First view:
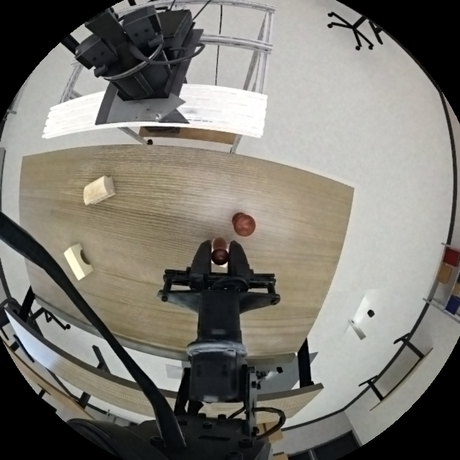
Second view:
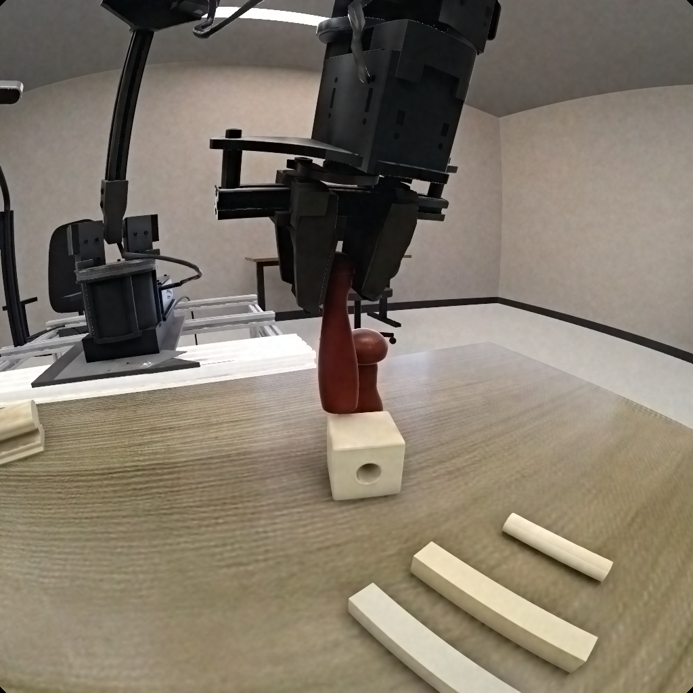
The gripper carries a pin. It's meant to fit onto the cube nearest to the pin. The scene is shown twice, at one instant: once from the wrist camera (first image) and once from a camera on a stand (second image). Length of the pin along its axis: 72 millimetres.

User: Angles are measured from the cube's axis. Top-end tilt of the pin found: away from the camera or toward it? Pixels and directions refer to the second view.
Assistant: The top end is tilted 2° away from the camera.
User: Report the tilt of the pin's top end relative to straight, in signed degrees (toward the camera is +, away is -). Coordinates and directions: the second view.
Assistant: -2°
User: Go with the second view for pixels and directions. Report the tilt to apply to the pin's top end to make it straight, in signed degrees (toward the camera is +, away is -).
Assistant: +2°
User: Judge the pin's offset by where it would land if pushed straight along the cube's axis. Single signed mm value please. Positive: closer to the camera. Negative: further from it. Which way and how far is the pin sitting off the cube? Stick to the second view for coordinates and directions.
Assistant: -16.9
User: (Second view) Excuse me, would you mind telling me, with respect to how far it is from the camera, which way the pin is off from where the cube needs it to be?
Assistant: Too far from the camera
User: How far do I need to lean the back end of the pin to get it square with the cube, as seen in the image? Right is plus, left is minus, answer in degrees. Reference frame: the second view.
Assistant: 2°
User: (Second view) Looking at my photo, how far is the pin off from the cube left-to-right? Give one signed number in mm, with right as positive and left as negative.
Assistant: -11.0 mm
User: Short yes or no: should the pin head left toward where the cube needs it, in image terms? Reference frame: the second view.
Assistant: No
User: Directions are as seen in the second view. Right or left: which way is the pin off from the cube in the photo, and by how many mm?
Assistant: Left, 11.0 mm
